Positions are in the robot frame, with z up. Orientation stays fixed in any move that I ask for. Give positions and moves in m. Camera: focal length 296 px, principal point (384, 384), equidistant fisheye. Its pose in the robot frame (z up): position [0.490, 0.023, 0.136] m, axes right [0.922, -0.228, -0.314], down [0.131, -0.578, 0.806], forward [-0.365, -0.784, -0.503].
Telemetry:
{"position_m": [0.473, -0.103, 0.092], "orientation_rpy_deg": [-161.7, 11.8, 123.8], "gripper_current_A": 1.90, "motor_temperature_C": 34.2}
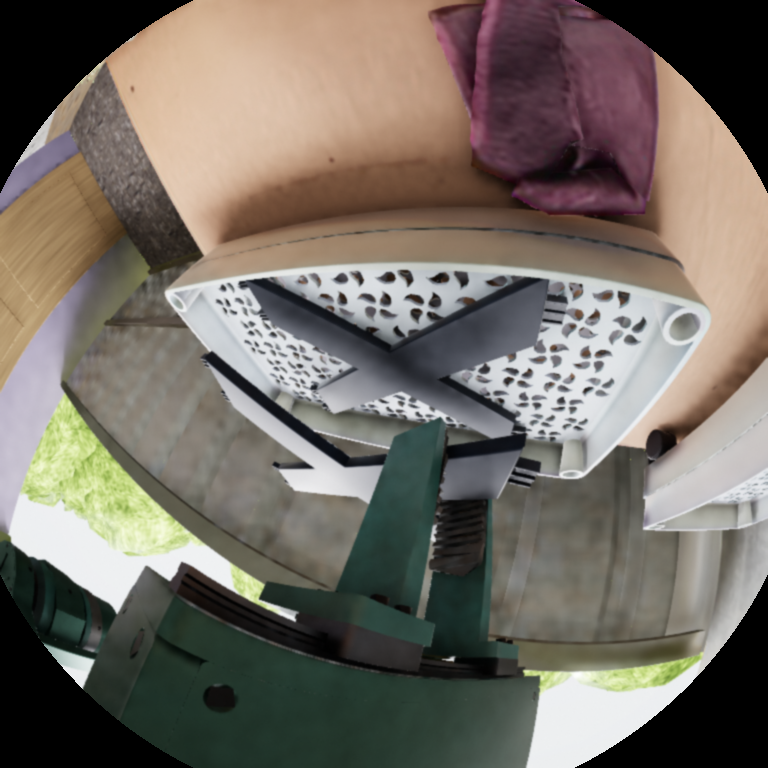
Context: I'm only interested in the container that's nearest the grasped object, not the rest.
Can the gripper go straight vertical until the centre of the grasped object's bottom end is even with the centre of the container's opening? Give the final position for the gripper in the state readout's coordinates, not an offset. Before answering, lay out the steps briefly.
Now at [0.473, -0.103, 0.092]
Move by [0.000, 0.000, -0.043]
x: 0.473 + 0.000 = 0.473
y: -0.103 + 0.000 = -0.103
z: 0.092 - 0.043 = 0.049
Answer: [0.473, -0.103, 0.049]
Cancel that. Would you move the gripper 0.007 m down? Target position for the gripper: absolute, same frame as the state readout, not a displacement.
[0.473, -0.103, 0.085]
